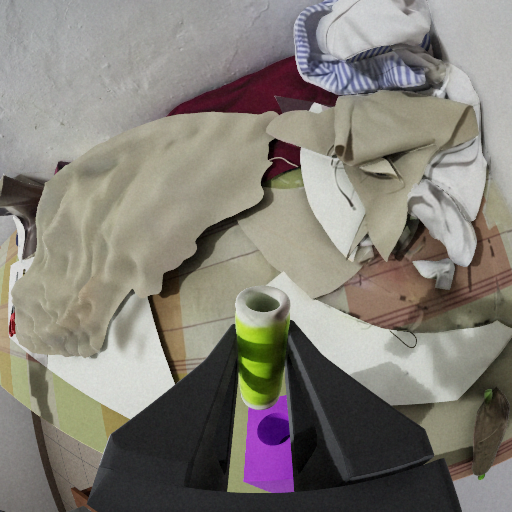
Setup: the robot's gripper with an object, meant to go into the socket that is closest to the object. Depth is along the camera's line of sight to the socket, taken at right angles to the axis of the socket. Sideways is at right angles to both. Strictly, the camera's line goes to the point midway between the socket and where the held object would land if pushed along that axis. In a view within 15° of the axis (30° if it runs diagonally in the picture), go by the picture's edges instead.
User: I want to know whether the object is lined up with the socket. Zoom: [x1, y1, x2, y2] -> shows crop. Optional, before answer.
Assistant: [120, 262, 370, 512]
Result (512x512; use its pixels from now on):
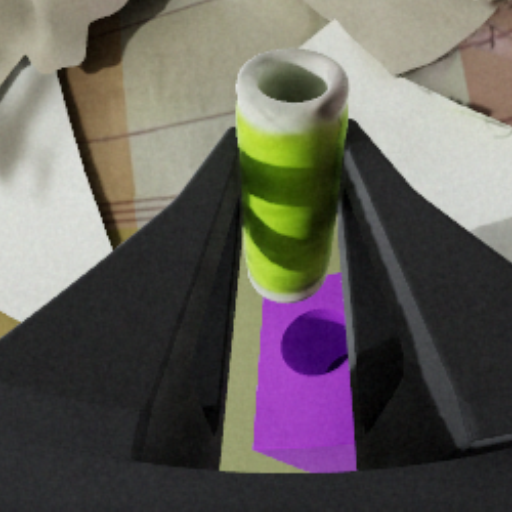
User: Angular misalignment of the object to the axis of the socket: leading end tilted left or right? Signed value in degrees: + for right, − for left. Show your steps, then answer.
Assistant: Leading end at (287, 272)
50 mm back along its center line: (291, 137)
If it were straight, that would be at (197, 151)
The difference has a component of 80.7 px right
At about 4.95 px/mm, that's 80.7 / 4.95 = 16.3 mm
Its tail end leans asin(16.3 / 50) = 19° that way, so its leading end points left
Answer: -19
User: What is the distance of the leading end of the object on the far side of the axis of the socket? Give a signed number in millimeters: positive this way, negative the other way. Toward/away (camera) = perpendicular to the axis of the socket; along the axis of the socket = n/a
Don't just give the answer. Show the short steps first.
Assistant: Leading end at (287, 272), socket at (317, 341)
Gap along the axis ≈ 24.6 mm
Pushed straight in, it lands at (317, 309)
Its miss has a component of 24.6 px away from the camera
Scale that way ≈ 2.85 px/mm
Offset = 24.6 / 2.85 = 8.6 mm
Answer: +8.6
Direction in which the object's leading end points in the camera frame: [-0.01, 0.89, 0.45]
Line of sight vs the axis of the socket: 29°
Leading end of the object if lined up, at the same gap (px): (285, 307)
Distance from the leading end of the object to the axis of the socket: 10.7 mm
